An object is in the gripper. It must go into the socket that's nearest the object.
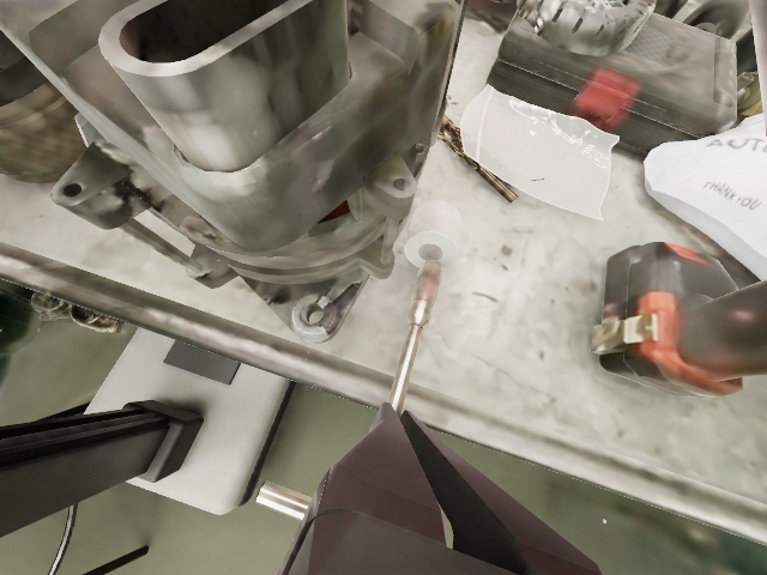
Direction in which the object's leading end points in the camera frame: [0.30, -0.77, 0.56]
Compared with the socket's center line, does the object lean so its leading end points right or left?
Right
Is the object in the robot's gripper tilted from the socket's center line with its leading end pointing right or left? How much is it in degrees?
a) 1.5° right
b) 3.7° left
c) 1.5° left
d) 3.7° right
d
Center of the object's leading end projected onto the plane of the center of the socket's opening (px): [433, 259]
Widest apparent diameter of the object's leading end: 23 px
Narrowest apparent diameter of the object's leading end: 15 px
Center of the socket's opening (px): [430, 252]
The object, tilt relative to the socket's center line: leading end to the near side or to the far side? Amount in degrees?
0.8° to the near side
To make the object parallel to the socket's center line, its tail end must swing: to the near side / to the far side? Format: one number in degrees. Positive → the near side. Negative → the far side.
0.8
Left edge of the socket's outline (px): [417, 250]
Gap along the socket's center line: 6.7 mm
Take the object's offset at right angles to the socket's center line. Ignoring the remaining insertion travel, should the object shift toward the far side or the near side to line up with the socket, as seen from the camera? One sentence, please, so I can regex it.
It should shift toward the near side.
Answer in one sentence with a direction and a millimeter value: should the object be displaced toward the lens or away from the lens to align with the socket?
It should be displaced 5.6 mm toward the lens.
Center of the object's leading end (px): [432, 267]
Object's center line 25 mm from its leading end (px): [423, 297]
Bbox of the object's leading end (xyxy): [420, 258, 443, 274]
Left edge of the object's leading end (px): [420, 264]
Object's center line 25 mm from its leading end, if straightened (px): [426, 298]
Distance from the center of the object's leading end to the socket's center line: 6.2 mm
